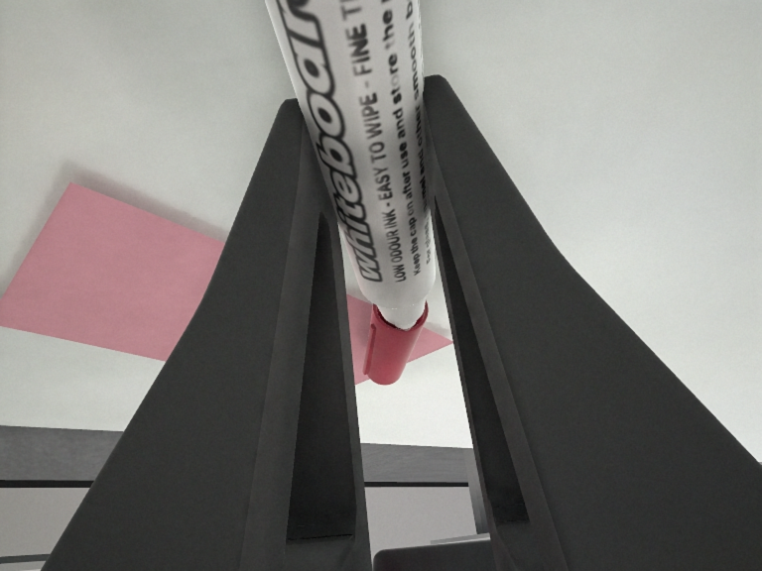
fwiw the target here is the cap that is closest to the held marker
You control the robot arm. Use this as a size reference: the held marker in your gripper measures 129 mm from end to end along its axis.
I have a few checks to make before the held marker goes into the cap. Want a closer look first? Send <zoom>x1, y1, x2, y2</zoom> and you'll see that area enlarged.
<zoom>310, 250, 510, 450</zoom>
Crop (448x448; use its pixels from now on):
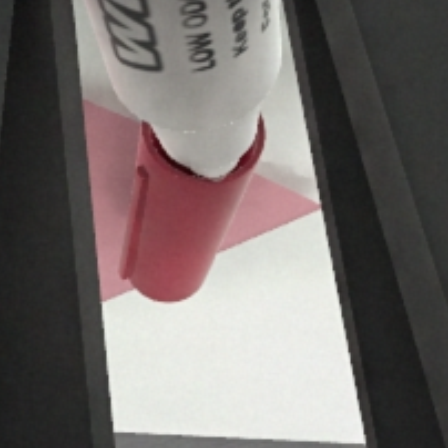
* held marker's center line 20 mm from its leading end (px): [200, 86]
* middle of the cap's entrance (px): [204, 127]
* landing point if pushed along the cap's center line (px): [211, 195]
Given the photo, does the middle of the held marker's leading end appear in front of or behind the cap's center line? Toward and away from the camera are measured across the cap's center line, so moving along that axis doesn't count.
in front
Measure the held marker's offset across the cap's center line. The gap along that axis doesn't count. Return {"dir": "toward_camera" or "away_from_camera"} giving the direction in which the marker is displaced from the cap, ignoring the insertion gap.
{"dir": "toward_camera"}
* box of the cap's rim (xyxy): [149, 81, 258, 176]
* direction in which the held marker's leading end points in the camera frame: [0.13, 0.53, 0.83]
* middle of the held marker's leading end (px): [217, 178]
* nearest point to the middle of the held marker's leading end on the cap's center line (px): [209, 108]
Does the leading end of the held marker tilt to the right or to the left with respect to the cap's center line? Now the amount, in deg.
13° right
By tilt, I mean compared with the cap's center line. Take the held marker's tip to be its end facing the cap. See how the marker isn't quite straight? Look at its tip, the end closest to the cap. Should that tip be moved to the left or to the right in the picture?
Left
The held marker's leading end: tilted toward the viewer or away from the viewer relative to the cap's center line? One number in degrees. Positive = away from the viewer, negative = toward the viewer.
4
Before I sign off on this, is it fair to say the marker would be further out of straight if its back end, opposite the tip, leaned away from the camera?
No
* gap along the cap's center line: 0.45 cm
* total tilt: 14°
